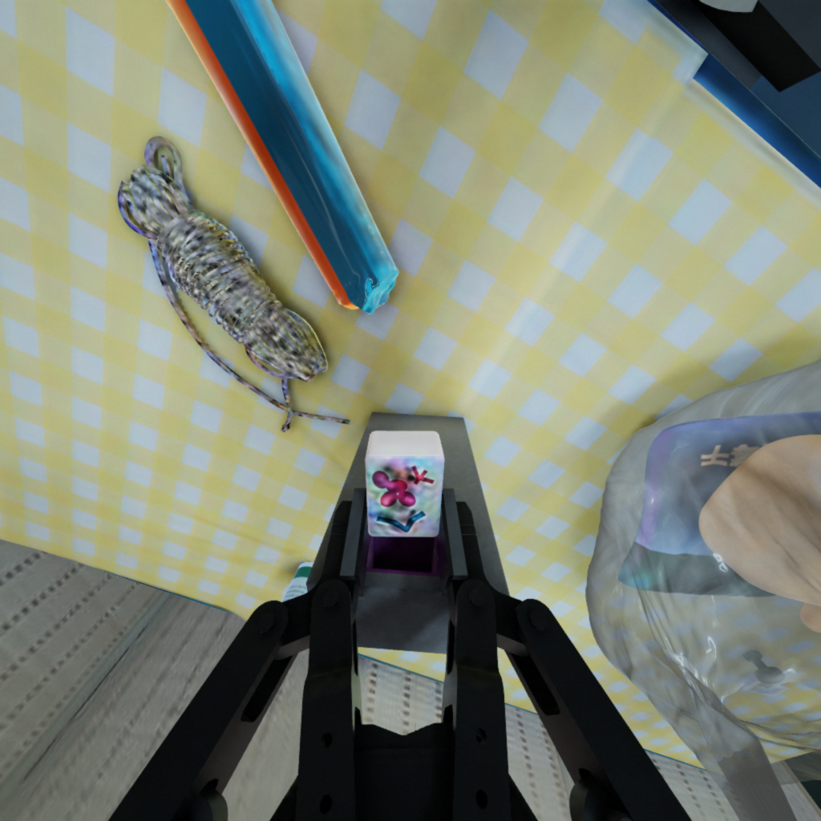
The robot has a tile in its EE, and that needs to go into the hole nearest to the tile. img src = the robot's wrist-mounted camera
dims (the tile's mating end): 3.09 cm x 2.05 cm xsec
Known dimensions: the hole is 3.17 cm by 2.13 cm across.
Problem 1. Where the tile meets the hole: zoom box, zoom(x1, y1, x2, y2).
zoom(290, 380, 510, 600)
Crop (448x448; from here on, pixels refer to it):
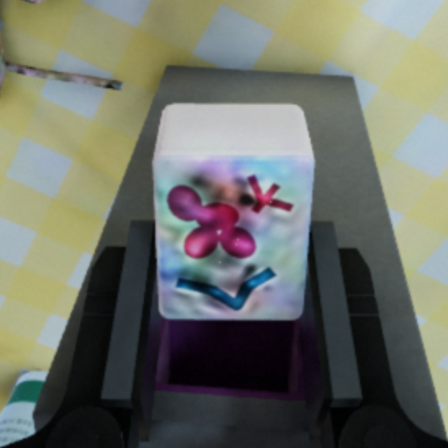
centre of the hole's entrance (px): (229, 345)
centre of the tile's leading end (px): (230, 286)
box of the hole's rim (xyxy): [153, 303, 298, 393]
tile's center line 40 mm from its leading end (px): (236, 137)
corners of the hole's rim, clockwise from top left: (169, 303), (295, 312), (298, 393), (153, 382)
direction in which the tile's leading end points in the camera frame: [-0.04, 0.90, 0.43]
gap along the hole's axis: 15.0 mm
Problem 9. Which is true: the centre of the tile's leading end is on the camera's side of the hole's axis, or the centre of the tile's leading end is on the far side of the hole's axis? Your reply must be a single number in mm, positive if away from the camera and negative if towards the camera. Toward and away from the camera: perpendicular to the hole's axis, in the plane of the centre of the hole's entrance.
+3.6
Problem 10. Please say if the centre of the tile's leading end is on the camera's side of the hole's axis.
no
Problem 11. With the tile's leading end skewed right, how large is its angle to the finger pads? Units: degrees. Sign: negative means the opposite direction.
0
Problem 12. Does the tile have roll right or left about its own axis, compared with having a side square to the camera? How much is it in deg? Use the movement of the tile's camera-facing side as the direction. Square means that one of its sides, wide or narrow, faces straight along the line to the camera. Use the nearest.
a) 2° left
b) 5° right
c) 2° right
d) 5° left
c
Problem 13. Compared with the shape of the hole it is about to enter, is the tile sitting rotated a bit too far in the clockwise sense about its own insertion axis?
No
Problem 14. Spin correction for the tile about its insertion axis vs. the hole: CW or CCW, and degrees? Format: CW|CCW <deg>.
CW 4
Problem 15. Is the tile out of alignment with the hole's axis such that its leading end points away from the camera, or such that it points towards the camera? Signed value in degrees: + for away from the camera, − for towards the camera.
0
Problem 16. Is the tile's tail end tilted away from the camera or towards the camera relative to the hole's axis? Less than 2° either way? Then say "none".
none
